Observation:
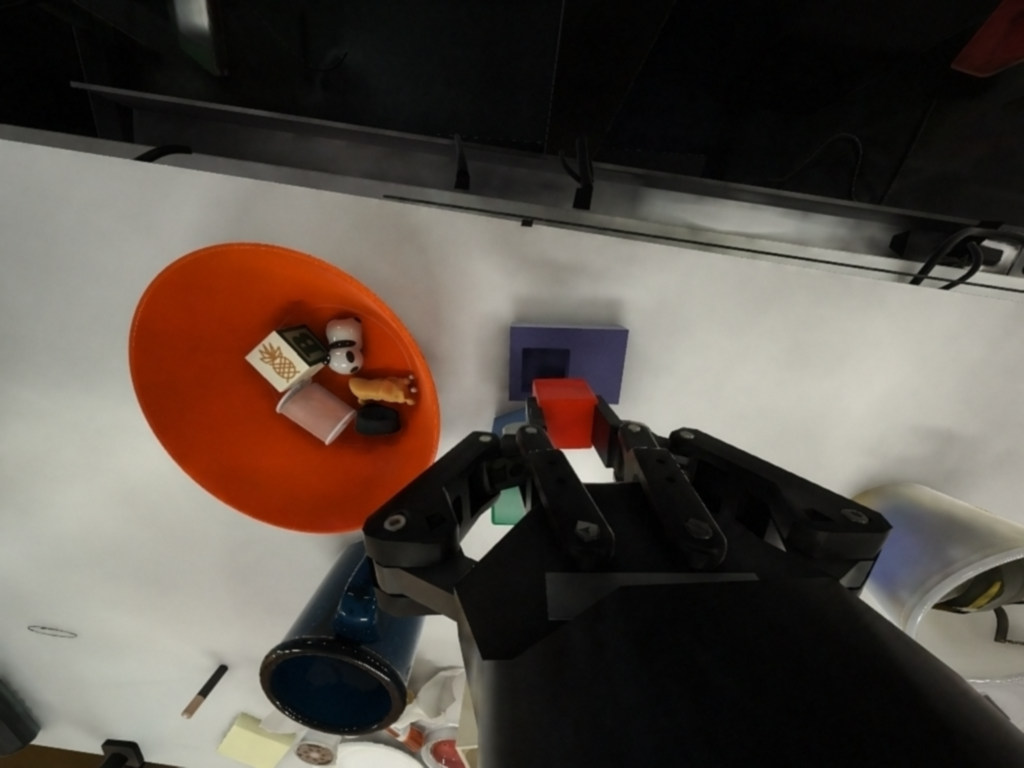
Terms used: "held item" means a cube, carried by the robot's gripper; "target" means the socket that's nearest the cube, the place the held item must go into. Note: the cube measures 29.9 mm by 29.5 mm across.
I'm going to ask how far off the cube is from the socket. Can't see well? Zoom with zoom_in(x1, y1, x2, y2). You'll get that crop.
zoom_in(500, 330, 650, 480)
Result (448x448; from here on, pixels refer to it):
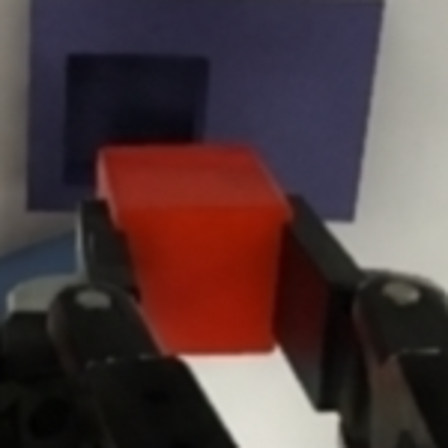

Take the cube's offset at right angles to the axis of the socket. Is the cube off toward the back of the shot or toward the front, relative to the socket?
Toward the back
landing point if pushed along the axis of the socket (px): [160, 167]
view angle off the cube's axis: 27.2 degrees
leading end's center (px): [171, 212]
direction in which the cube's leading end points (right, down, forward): [-0.03, -0.38, 0.92]
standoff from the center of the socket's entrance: 27.3 mm

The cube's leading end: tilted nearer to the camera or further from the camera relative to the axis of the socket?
nearer

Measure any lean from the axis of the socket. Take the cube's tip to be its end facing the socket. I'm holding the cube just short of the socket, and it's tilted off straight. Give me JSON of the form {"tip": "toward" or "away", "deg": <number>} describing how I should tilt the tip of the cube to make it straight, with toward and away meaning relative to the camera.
{"tip": "away", "deg": 4.4}
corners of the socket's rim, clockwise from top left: [65, 51], [210, 56], [199, 190], [61, 185]
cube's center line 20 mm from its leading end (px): [188, 260]

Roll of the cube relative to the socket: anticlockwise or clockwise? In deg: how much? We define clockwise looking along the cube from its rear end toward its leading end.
anticlockwise, 1.2 degrees

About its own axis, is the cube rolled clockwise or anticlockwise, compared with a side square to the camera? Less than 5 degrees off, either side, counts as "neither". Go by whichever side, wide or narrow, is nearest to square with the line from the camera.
clockwise

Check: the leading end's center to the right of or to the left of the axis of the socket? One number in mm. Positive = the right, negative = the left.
3.8

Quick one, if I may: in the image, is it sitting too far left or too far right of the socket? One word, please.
right
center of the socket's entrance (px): [134, 122]
